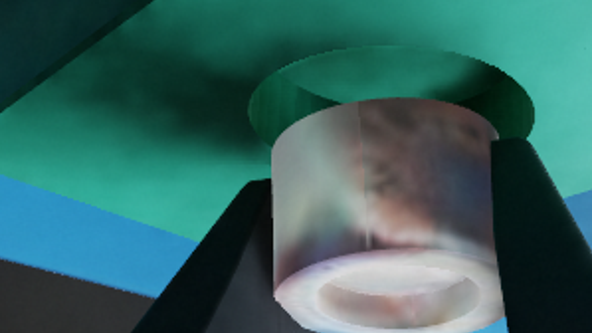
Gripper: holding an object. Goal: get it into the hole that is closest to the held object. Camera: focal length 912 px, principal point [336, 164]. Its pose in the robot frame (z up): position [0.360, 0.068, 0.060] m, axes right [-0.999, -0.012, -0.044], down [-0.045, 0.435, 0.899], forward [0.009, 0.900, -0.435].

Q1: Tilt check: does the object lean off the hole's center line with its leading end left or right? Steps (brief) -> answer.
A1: Leading end at [385, 155]
10 mm back along its center line: [391, 252]
If it were straight, that would be at [382, 253]
The difference has a component of 8.7 px right
At about 10.92 px/mm, that's 8.7 / 10.92 = 0.8 mm
Its rear end leans asin(0.8 / 10) = 5° that way, so its leading end points left
Answer: Left
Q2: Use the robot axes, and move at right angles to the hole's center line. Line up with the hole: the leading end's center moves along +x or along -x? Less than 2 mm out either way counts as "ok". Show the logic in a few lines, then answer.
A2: Move right ≈ 0.4 mm, along [-1.00, -0.05, 0.00]
Move farther from the camera ≈ -0.9 mm, along [-0.05, 1.00, 0.00]
x: 0.4 × -1.0 + -0.9 × -0.05 = -0.4 mm
Answer: ok
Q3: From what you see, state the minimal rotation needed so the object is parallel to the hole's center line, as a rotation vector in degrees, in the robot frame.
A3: [-2, 5, 0]
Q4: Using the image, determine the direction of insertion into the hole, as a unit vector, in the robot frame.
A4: [0.00, 0.00, -1.00]
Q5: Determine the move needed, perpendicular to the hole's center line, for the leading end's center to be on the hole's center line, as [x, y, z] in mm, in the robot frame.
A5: [-0.3, -0.9, 0.0]
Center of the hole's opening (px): [389, 123]
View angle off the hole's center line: 62 degrees
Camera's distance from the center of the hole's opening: 8.9 cm
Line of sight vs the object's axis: 62 degrees
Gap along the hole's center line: 3.1 mm
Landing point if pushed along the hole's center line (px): [385, 127]
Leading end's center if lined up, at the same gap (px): [389, 151]
